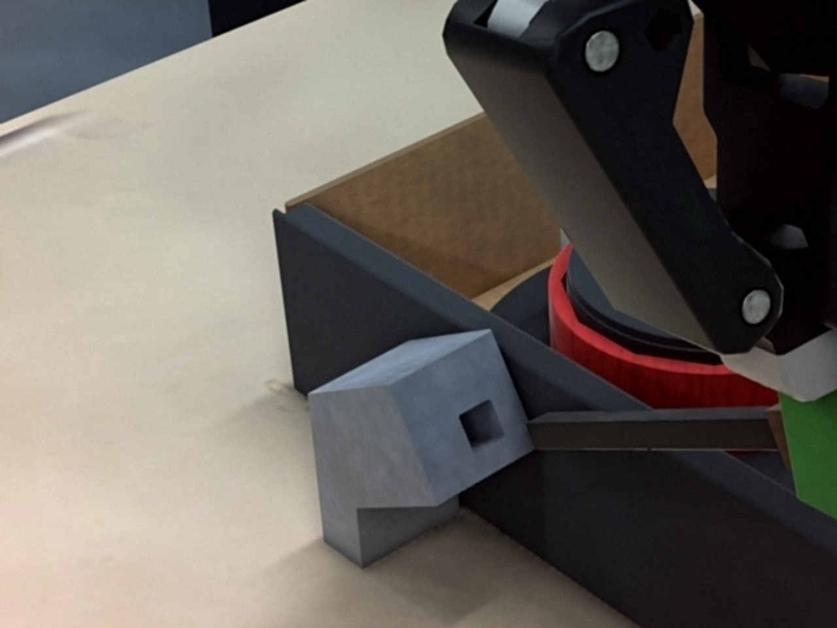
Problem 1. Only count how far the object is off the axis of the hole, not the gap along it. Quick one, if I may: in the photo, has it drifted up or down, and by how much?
Down, 1.8 mm
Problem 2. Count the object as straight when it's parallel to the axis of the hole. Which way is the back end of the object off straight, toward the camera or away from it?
Toward the camera, by 8.6°.
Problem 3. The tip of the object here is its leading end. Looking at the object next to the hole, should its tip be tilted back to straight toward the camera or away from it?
Its tip should be tilted back toward the camera.
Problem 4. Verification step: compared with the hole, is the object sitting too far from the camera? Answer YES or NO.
YES
